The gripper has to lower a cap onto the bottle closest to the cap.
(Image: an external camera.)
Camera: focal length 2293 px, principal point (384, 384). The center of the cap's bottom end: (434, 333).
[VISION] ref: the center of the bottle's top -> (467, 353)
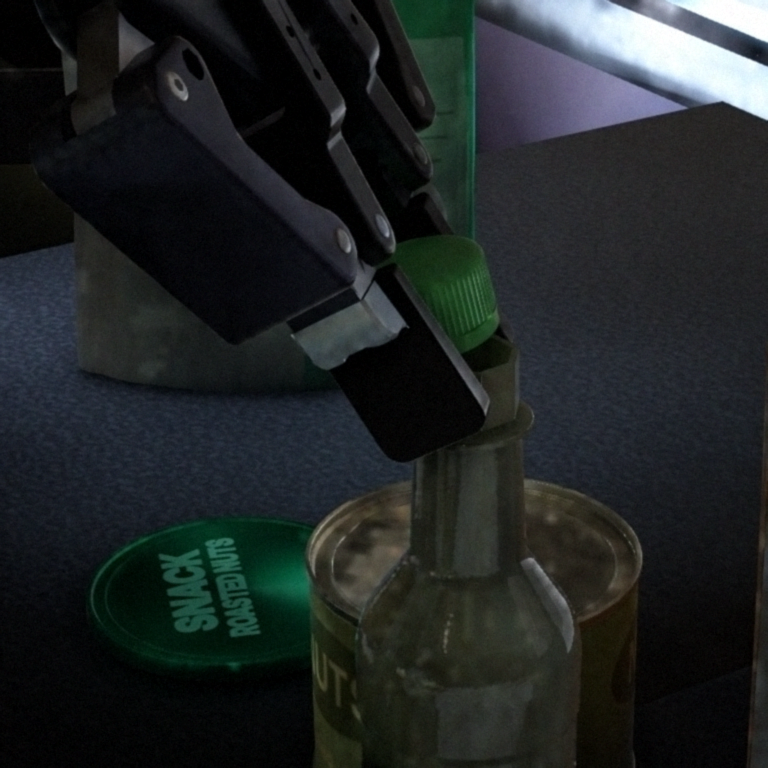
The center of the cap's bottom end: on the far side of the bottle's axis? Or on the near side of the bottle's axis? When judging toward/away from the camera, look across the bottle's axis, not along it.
far side
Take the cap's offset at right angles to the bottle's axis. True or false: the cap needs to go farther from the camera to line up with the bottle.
False
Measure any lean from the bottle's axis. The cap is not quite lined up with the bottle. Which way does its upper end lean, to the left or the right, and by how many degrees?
To the left, 12°
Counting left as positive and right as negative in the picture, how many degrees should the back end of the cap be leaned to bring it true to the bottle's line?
-12°
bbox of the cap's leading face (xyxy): [369, 303, 499, 364]
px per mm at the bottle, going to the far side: 2.1
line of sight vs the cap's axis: 66°
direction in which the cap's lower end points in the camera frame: [0.23, 0.88, 0.43]
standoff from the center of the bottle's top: 3 mm
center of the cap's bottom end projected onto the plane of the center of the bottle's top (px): (434, 349)
